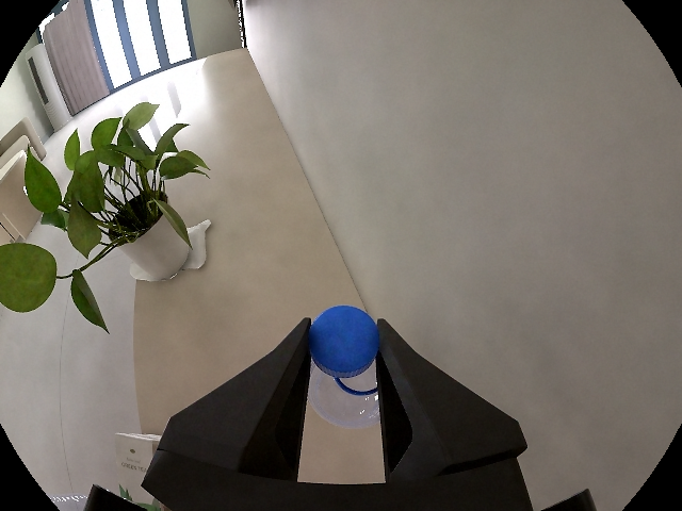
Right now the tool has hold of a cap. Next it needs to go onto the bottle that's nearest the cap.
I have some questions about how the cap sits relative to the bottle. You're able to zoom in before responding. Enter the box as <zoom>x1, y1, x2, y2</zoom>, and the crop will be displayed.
<zoom>260, 260, 440, 440</zoom>
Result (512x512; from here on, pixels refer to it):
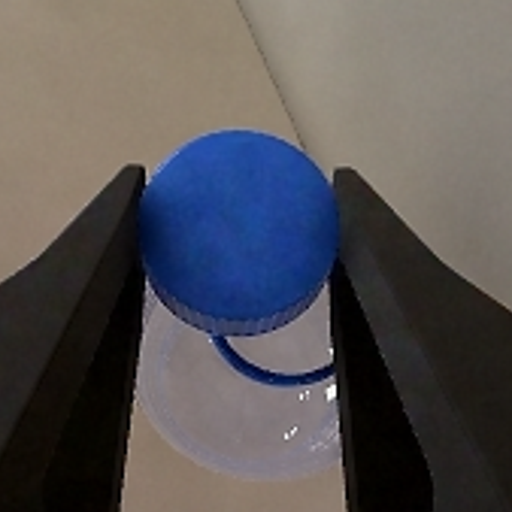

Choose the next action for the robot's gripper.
Shift the cap 9.7 mm to the right and 5.9 mm toward the bottom of the picture. Then guide it straight on.

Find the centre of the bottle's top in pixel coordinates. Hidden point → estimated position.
(297, 289)

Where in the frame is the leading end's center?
(237, 243)

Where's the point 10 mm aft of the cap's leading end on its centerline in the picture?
(238, 225)

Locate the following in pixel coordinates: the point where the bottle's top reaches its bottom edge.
(299, 368)

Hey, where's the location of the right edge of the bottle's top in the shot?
(376, 286)

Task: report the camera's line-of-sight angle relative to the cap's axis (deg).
16 degrees

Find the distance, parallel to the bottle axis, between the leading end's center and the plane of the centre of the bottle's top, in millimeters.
Hard to tell when looking along the axis: about 1 to 15 mm. A side view would help.

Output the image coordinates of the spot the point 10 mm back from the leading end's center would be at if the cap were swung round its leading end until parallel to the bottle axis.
(239, 225)

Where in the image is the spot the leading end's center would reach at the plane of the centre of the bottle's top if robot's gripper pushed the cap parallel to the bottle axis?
(236, 254)
